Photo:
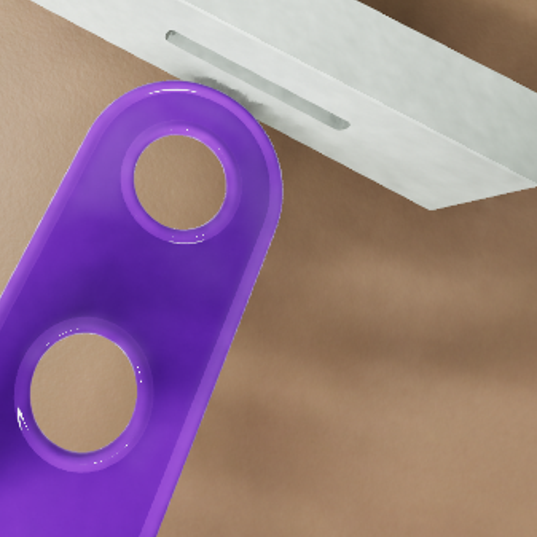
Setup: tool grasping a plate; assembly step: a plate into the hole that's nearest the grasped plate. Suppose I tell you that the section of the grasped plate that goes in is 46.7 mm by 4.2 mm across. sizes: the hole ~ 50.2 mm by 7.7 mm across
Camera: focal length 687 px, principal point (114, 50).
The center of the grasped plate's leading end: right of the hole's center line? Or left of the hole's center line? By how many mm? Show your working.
Leading end at (221, 93), hole at (255, 80)
Gap along the axis ≈ 2.7 mm
Pushed straight in, it lands at (225, 84)
Its miss has a component of 25.9 px left
Scale that way ≈ 3.99 px/mm
Offset = 25.9 / 3.99 = 6.5 mm
Answer: Left, 6.5 mm
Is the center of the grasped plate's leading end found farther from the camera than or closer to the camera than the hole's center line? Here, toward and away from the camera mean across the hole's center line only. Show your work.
Leading end at (221, 93), hole at (255, 80)
Gap along the axis ≈ 2.7 mm
Pushed straight in, it lands at (225, 84)
Its miss has a component of 15.9 px farther from the camera
Scale that way ≈ 1.56 px/mm
Offset = 15.9 / 1.56 = 10.2 mm
Answer: Farther
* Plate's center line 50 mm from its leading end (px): (138, 271)
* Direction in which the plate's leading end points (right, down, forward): [0.45, -0.81, 0.37]
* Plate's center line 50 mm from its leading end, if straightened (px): (137, 271)
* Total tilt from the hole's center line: 1°
